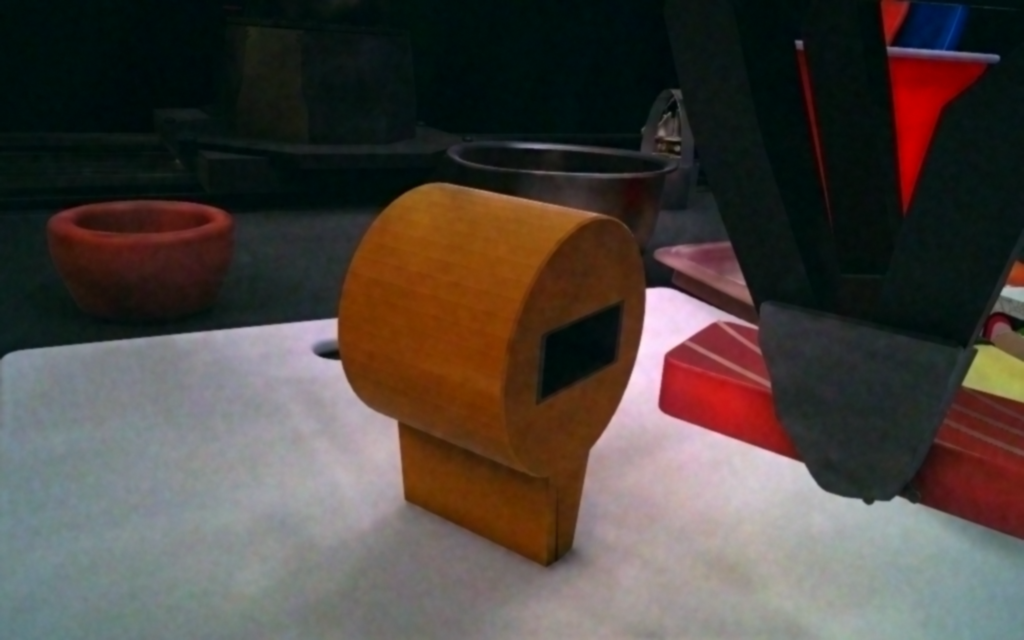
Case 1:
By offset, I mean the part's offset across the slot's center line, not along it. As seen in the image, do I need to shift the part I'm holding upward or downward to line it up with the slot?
downward
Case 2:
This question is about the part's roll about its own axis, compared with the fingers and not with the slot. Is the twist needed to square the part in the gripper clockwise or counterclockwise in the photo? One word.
clockwise
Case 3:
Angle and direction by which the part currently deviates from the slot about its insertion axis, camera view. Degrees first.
2.6° counterclockwise
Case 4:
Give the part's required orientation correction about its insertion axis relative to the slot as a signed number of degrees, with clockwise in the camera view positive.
2.6°
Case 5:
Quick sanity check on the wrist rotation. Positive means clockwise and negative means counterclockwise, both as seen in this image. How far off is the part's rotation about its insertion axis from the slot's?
-2.6°
